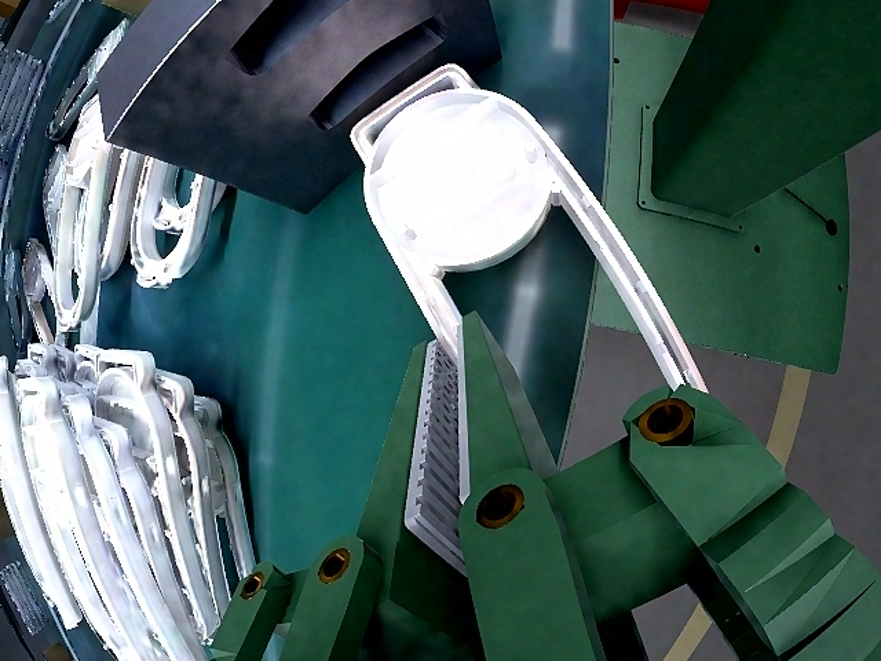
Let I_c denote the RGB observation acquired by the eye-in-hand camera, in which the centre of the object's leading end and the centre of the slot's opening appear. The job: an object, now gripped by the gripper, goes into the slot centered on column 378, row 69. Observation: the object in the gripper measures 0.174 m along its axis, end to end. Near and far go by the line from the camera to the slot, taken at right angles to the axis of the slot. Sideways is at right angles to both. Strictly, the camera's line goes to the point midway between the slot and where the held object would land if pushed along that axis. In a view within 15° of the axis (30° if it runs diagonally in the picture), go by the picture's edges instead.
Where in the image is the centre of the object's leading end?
(403, 101)

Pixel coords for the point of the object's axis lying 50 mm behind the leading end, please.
(472, 197)

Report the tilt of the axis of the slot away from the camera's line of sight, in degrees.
48°

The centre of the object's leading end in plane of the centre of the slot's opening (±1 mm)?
No

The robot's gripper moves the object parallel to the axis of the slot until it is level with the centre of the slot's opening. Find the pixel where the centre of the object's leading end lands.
(393, 90)

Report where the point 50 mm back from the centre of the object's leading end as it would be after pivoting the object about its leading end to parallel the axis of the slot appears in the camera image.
(485, 192)

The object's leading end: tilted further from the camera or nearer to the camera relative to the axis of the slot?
Further

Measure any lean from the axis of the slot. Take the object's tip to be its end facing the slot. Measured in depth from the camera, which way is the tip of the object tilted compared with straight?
Away from the camera

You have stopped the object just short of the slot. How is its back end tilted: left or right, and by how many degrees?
Left, 5°

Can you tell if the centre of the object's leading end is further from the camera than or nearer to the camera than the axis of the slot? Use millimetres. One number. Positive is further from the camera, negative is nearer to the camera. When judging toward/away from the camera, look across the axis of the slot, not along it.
15

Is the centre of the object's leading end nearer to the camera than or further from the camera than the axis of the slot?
Further
